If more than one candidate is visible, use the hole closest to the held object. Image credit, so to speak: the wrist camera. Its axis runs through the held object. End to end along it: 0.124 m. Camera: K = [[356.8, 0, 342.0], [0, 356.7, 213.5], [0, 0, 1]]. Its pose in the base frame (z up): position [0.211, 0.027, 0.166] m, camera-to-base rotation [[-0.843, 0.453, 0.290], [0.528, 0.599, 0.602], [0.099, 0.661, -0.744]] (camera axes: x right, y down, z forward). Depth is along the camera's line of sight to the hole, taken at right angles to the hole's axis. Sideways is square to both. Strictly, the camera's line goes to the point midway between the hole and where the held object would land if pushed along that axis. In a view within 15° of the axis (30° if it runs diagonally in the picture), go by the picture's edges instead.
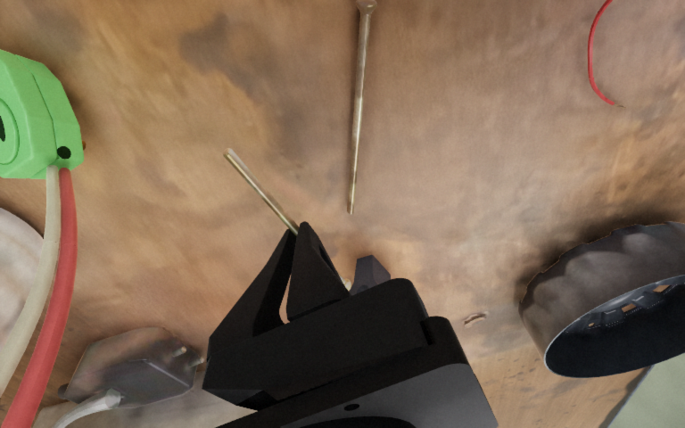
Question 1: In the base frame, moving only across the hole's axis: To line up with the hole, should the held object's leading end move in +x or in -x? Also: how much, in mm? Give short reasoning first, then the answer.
Move down in the image ≈ -4.6 mm, along [0.86, 0.00, 0.51]
Move away from the camera ≈ -4.3 mm, along [0.51, 0.00, -0.86]
x: -4.6 × 0.86 + -4.3 × 0.51 = -6.1 mm
=> 6.1 mm -x
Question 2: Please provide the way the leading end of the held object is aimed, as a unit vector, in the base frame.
[0.15, 0.98, -0.13]
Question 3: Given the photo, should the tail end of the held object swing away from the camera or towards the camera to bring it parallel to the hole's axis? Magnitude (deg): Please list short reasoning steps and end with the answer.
Leading end at (345, 286)
50 mm back along its center line: (311, 247)
If it were straight, that would be at (298, 243)
The difference has a component of 10.3 px towards the camera
At about 1.09 px/mm, that's 10.3 / 1.09 = 9.4 mm
Its tail end leans asin(9.4 / 50) = 11° that way, so its leading end points away from the camera
=> 11° away
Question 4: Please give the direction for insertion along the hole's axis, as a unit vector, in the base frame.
[0.00, 1.00, 0.00]
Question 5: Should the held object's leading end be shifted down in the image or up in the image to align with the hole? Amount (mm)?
4.6 mm up
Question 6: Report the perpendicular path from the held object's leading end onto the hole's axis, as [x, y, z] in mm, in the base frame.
[-6.2, 0.0, 1.3]
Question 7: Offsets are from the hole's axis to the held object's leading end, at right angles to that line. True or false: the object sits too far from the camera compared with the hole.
True
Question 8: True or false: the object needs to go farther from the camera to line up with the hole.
False
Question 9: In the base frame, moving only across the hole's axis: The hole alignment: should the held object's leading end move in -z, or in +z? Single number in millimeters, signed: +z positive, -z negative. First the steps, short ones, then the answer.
Move down in the image ≈ -4.6 mm, along [0.86, 0.00, 0.51]
Move away from the camera ≈ -4.3 mm, along [0.51, 0.00, -0.86]
z: -4.6 × 0.51 + -4.3 × -0.86 = 1.4 mm
=> 1.4
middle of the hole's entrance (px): (362, 291)
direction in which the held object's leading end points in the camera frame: [0.38, 0.57, 0.73]
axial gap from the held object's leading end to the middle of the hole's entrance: 10.5 mm
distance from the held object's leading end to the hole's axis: 6.3 mm
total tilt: 12°
